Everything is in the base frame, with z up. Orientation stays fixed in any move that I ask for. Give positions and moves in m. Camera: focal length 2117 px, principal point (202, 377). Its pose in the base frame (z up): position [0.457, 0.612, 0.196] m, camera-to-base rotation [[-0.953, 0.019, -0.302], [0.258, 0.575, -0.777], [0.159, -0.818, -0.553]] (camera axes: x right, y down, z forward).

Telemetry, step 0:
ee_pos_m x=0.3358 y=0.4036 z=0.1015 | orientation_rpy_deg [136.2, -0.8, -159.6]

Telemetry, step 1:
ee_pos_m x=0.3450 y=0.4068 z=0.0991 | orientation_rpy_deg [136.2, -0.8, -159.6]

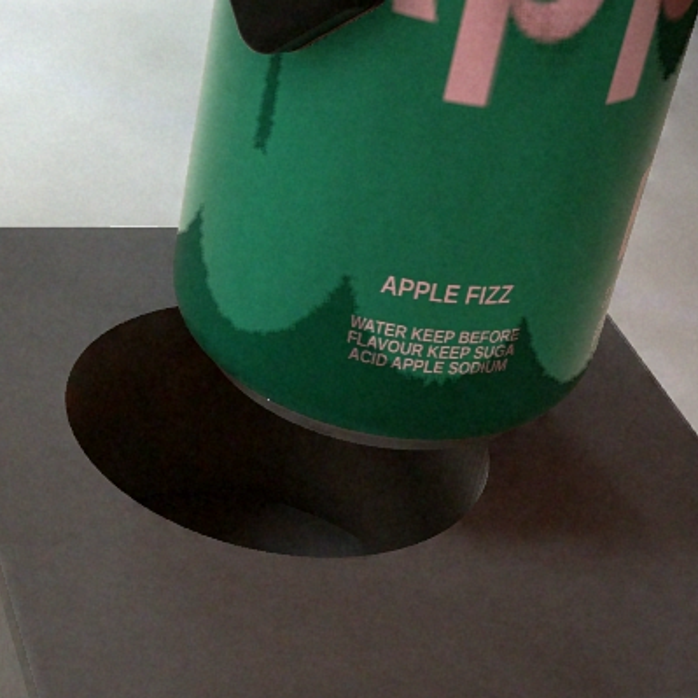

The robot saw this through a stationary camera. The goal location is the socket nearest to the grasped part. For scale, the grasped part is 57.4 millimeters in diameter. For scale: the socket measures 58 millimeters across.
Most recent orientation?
[136.2, -0.8, -159.6]

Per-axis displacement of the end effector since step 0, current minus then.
x=0.0092 y=0.0032 z=-0.0024

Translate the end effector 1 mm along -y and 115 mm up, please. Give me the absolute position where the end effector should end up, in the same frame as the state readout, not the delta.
x=0.3450 y=0.4058 z=0.2141
